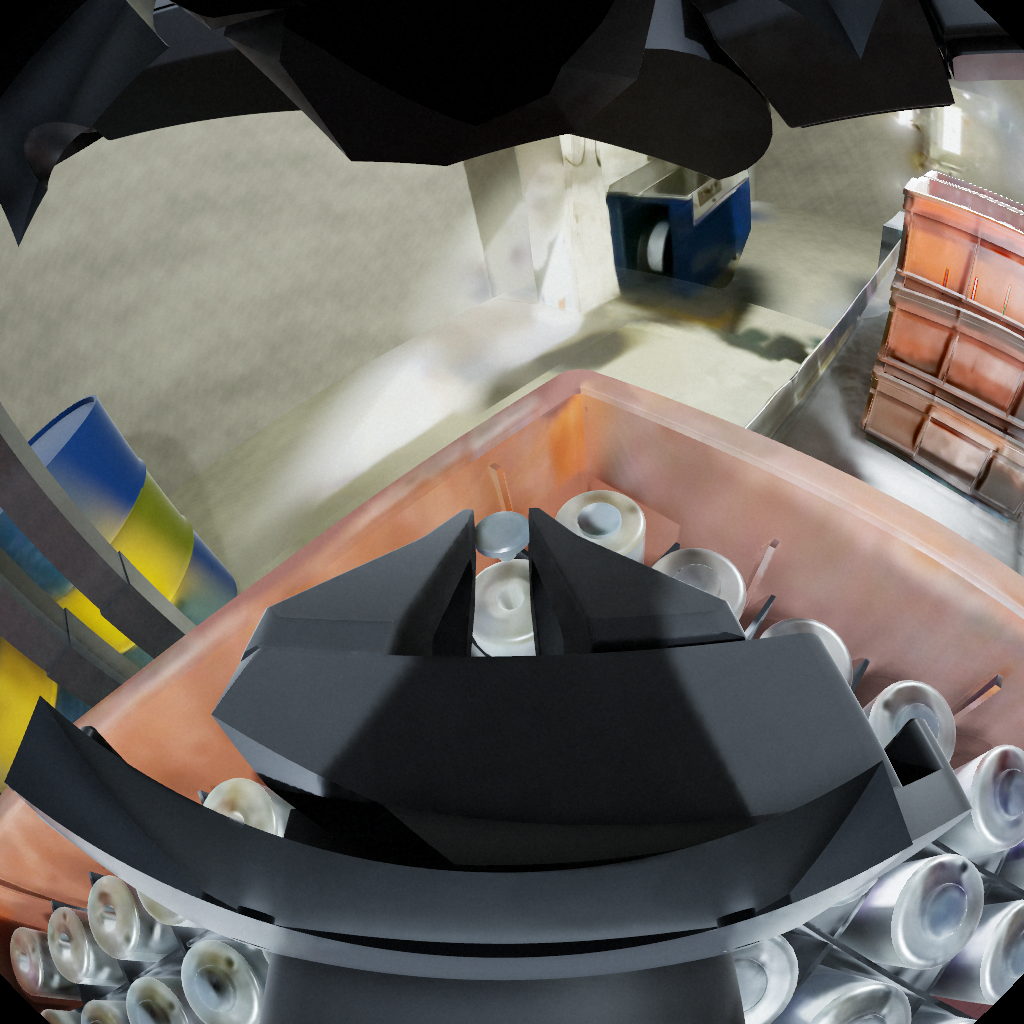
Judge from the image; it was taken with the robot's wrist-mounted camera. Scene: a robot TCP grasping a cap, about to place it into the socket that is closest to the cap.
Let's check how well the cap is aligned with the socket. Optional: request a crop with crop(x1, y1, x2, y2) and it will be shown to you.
crop(450, 480, 590, 620)
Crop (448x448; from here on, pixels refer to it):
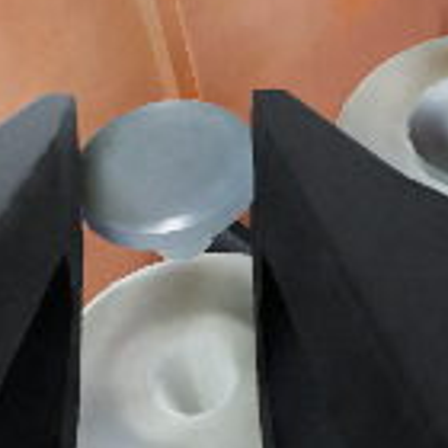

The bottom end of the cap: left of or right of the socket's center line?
Right

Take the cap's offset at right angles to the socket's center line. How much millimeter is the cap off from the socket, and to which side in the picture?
3 mm to the right

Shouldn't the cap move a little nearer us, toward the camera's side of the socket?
No

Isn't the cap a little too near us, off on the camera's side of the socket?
Yes

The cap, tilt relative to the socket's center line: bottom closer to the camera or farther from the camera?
Closer

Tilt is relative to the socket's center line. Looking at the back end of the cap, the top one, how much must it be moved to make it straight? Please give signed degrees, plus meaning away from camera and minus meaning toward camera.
-4°

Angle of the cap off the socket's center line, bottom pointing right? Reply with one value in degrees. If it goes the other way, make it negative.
-2

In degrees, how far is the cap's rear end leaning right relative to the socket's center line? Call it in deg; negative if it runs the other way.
2

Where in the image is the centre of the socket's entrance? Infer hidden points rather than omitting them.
(193, 377)

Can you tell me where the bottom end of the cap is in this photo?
(183, 238)

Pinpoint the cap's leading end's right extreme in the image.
(213, 229)

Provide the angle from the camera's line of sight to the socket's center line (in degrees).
35

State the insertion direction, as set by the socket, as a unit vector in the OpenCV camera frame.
[0.18, 0.68, 0.71]

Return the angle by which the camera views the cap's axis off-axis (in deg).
45

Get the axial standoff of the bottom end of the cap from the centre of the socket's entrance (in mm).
26

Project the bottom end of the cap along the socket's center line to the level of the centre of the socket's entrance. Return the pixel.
(231, 396)
